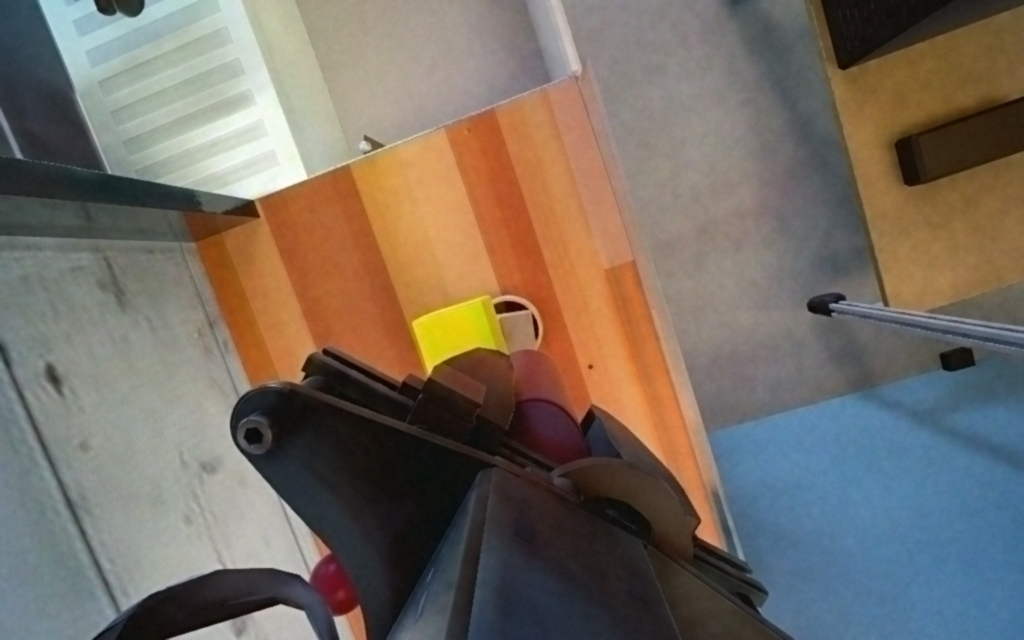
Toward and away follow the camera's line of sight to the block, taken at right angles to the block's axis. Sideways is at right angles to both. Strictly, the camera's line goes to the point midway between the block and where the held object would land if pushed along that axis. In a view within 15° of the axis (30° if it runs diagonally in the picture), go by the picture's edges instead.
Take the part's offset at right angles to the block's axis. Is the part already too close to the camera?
Yes
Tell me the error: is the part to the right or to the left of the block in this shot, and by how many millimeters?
To the right, 20 millimeters
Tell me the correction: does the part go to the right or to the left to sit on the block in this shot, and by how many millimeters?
To the left, 20 millimeters
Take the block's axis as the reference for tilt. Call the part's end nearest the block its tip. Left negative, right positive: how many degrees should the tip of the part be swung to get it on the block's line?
3°
